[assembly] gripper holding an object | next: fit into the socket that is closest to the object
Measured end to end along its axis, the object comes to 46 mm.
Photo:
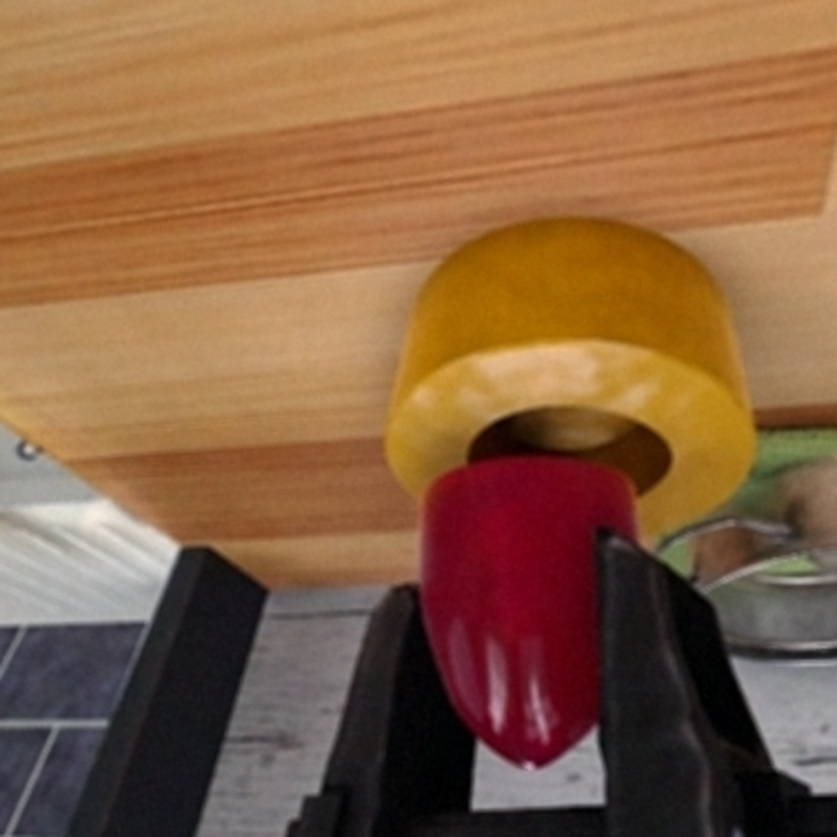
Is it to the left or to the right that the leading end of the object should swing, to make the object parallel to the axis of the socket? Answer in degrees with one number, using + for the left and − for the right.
-5

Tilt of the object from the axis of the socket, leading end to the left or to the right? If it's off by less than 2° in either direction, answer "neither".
left

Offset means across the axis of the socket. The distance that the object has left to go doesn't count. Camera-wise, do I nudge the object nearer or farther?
farther

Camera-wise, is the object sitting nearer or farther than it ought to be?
nearer

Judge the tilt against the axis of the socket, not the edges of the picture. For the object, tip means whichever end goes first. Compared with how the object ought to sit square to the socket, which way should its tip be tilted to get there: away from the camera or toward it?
Away from the camera

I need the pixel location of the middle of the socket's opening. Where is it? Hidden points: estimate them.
(568, 468)

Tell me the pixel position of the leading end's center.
(527, 501)

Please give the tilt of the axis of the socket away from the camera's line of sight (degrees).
58

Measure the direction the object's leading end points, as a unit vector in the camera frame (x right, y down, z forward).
[-0.06, -0.87, 0.49]

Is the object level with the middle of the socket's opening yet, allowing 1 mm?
no

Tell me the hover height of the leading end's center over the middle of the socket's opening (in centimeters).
1.00

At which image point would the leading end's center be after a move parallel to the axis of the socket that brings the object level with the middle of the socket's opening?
(529, 458)

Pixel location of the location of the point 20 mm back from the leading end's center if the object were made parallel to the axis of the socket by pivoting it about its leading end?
(522, 600)

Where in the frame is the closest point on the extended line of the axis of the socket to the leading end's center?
(568, 510)
